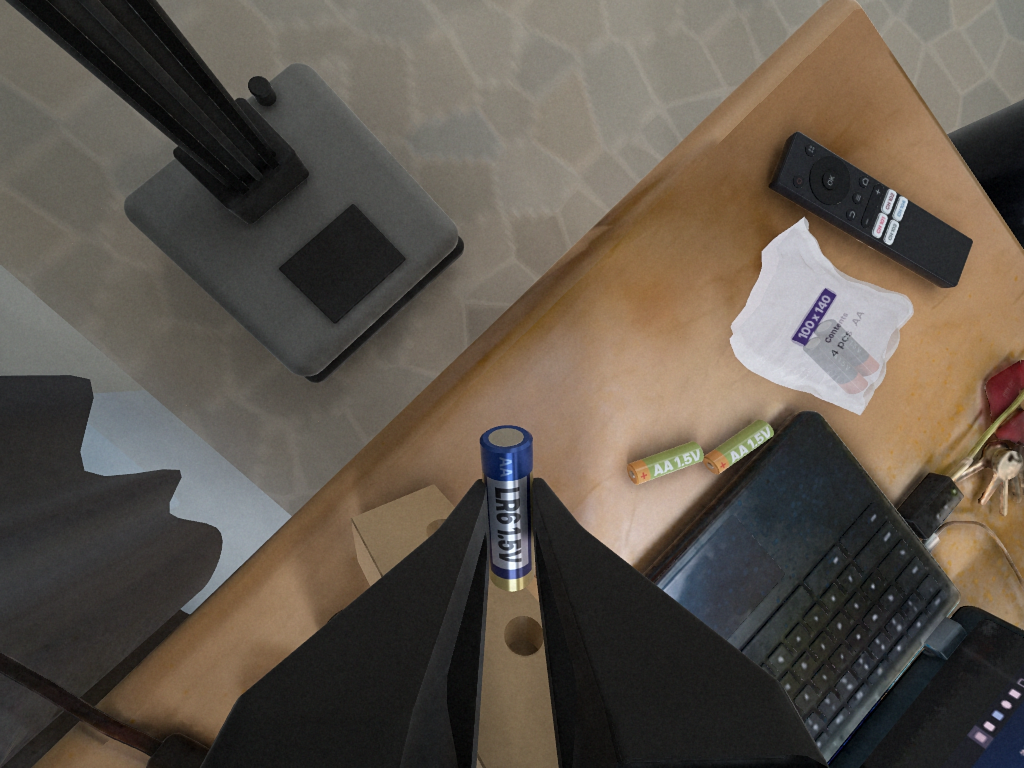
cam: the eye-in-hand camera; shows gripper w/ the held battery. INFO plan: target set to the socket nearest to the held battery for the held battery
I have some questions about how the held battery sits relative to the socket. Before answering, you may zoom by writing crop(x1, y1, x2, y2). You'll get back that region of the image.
crop(360, 388, 740, 768)
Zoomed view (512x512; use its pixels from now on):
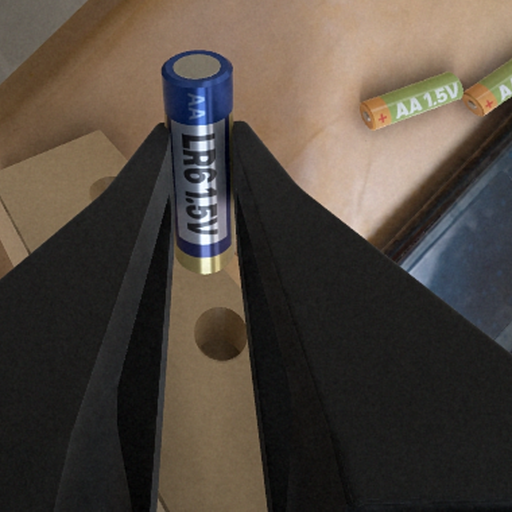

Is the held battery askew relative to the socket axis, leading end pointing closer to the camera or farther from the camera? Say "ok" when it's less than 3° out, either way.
ok

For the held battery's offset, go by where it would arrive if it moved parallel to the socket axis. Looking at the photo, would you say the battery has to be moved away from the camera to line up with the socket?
Yes
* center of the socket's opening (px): (220, 332)
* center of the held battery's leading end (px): (205, 250)
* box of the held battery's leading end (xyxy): [174, 226, 235, 277]
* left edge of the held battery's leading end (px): (174, 249)
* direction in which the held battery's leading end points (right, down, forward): [0.03, 0.92, 0.38]

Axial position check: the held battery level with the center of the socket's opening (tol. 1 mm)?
no
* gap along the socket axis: 41 mm
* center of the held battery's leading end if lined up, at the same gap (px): (228, 226)
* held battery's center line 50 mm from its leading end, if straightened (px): (213, 70)
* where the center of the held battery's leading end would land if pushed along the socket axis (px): (199, 359)
